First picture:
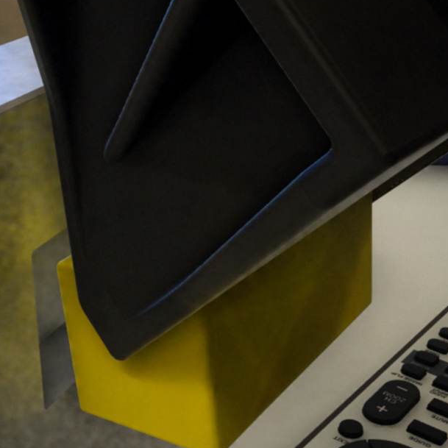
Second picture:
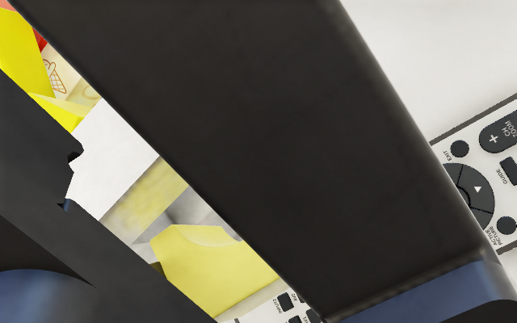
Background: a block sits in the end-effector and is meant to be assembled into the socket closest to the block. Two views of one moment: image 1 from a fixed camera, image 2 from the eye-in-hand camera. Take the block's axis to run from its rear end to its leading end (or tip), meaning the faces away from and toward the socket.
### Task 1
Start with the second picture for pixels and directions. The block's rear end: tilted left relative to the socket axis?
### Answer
yes
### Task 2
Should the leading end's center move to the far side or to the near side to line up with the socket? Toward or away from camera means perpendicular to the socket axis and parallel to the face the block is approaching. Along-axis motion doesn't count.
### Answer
near side
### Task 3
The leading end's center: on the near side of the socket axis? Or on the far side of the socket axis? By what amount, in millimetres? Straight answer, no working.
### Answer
far side, 1 mm
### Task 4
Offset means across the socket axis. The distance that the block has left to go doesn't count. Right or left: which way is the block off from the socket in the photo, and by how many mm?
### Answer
Right, 2 mm
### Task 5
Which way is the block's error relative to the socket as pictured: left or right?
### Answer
Right
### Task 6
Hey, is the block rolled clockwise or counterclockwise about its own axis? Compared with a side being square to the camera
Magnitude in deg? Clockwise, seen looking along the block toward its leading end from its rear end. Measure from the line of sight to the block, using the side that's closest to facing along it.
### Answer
counterclockwise, 22°
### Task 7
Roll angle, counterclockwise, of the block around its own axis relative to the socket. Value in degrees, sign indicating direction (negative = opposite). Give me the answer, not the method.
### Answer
1
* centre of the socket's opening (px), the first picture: (126, 260)
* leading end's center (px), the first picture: (167, 270)
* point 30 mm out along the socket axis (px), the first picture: (268, 293)
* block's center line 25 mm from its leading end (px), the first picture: (277, 298)
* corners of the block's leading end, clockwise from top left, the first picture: (52, 263), (242, 152), (251, 276), (77, 410)
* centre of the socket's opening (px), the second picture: (224, 175)
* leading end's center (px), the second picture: (246, 191)
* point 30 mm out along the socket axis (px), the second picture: (286, 251)
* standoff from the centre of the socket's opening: 8 mm
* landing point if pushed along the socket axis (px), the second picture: (230, 171)
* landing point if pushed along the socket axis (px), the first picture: (130, 262)
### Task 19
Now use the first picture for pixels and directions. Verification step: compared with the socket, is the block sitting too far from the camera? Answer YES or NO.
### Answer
YES
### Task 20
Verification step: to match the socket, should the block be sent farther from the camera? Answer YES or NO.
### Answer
NO
